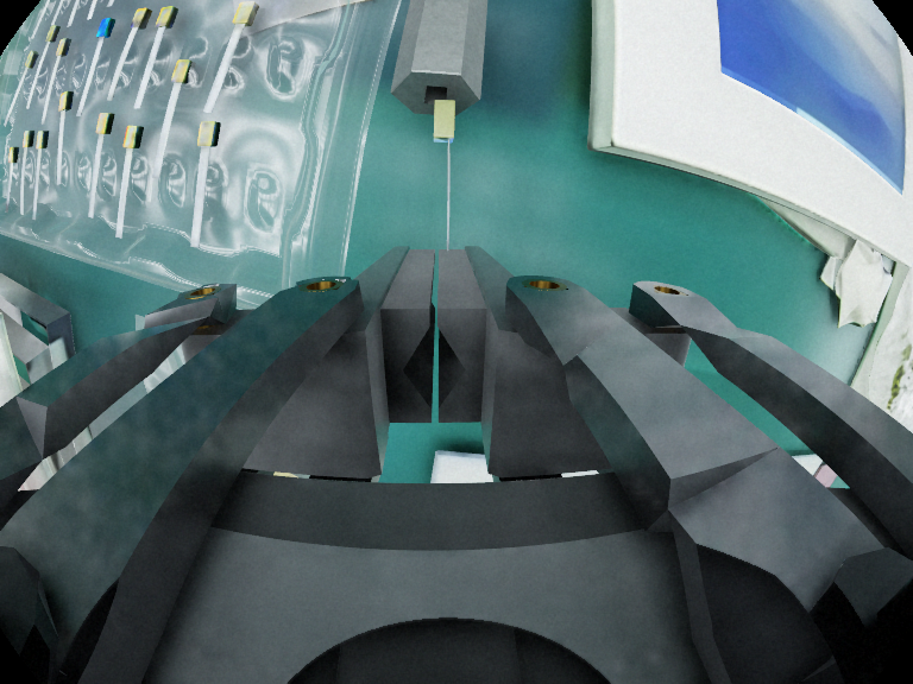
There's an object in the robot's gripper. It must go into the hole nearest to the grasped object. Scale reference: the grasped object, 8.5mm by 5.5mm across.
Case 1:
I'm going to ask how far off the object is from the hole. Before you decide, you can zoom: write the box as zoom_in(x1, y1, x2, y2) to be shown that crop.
zoom_in(340, 50, 510, 220)
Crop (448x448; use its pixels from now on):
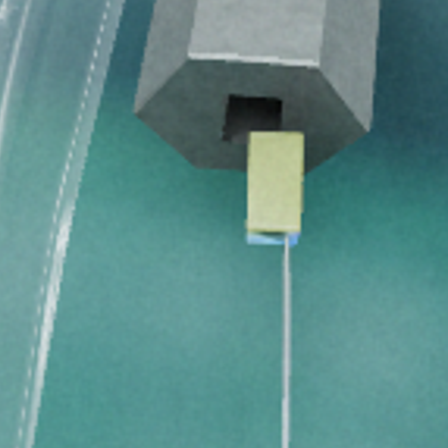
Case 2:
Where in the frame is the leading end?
(275, 139)
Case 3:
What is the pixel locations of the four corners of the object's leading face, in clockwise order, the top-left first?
(249, 128), (303, 130), (299, 150), (249, 148)
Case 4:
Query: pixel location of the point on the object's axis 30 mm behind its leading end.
(268, 405)
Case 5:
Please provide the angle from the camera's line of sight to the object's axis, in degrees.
74 degrees
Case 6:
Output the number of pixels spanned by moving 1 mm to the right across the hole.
9.5
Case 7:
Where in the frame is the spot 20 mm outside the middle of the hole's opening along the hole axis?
(231, 279)
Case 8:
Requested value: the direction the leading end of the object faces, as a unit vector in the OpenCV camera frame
[0.03, -0.93, -0.36]
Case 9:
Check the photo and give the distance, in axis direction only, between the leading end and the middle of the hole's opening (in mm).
1.3 mm
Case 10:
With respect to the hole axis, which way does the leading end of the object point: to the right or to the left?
left
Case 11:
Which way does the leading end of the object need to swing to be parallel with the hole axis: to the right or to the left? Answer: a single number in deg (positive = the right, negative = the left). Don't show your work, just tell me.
5
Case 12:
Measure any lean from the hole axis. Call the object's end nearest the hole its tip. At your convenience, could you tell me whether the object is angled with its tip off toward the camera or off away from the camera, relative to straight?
Toward
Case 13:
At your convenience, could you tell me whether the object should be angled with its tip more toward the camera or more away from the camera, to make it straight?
Away
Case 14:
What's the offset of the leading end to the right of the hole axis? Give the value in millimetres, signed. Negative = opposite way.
2.8
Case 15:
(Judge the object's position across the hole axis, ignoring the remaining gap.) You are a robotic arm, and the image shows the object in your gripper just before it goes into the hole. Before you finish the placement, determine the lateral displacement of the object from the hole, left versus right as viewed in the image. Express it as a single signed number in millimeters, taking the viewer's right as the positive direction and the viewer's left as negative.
+2.8 mm
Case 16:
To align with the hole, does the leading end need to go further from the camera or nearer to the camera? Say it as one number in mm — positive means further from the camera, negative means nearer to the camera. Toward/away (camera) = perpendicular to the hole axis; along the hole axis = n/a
-1.4
